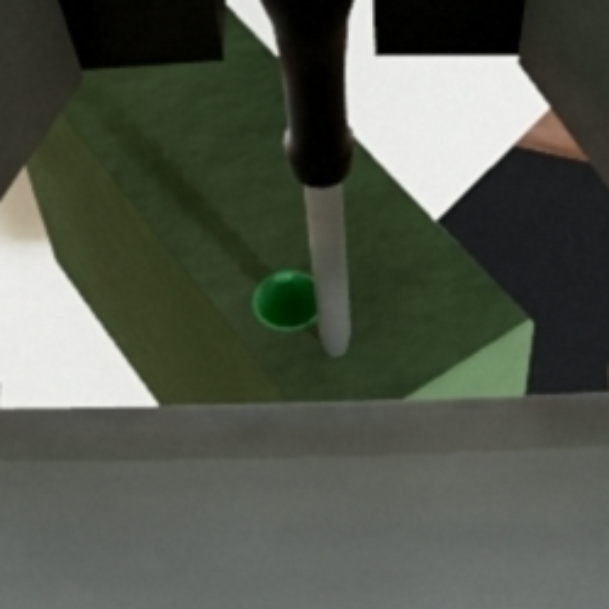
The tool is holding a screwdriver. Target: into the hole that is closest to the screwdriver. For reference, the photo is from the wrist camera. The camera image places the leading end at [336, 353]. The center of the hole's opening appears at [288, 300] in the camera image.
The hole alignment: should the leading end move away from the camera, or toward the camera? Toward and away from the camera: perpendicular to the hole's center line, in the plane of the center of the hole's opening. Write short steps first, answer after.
Leading end at [336, 353], hole at [288, 300]
Gap along the axis ≈ 0.1 mm
Pushed straight in, it lands at [336, 353]
Its miss has a component of 57.4 px toward the camera
Scale that way ≈ 8.01 px/mm
Offset = 57.4 / 8.01 = 7.2 mm
So: Away
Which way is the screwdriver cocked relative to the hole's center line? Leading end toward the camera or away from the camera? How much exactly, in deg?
Away, 8°
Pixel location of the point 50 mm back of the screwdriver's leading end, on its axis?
[312, 55]
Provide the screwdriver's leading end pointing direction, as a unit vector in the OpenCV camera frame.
[0.02, 0.50, 0.86]
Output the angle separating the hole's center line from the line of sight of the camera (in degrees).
35°
